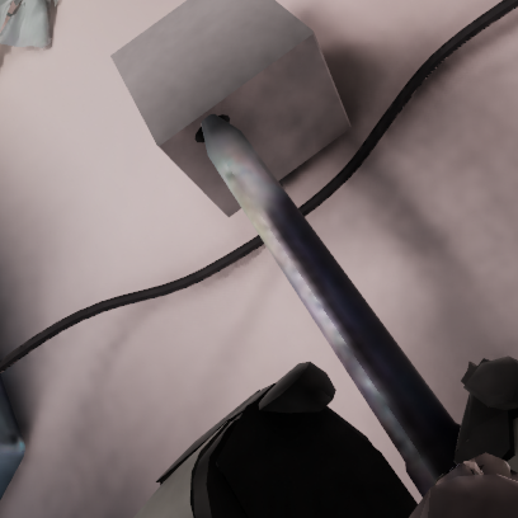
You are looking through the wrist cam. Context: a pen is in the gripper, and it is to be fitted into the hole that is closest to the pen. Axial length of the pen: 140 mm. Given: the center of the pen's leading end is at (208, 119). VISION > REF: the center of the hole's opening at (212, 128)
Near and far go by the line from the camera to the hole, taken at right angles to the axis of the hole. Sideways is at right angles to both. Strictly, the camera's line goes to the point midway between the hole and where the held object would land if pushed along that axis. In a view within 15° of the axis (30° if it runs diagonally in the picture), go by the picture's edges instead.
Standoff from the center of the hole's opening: 2.5 mm
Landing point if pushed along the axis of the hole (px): (204, 114)
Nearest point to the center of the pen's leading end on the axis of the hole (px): (216, 133)
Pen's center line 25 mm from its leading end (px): (254, 185)

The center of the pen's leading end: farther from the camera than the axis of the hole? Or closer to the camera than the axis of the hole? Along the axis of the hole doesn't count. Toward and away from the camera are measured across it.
Closer

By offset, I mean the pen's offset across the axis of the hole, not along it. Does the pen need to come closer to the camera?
No.

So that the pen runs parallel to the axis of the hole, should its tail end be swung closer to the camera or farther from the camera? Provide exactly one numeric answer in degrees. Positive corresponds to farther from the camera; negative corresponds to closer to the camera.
-8
